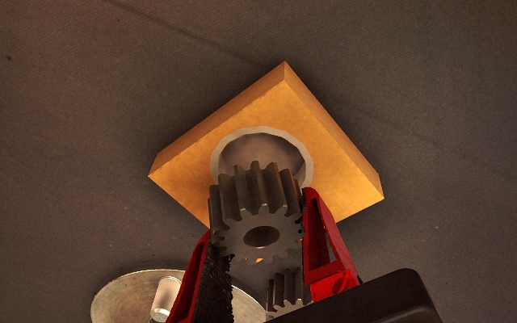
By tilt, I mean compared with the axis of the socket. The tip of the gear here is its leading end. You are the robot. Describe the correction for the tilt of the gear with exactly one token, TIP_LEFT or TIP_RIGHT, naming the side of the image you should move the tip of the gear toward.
TIP_RIGHT
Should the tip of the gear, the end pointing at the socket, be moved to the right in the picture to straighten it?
Yes
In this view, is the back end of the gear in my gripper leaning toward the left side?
No
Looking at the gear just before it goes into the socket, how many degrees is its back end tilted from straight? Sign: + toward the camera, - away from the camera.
-6.8°
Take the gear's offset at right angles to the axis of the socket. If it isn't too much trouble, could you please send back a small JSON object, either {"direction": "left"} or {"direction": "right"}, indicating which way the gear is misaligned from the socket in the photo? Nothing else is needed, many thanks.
{"direction": "left"}
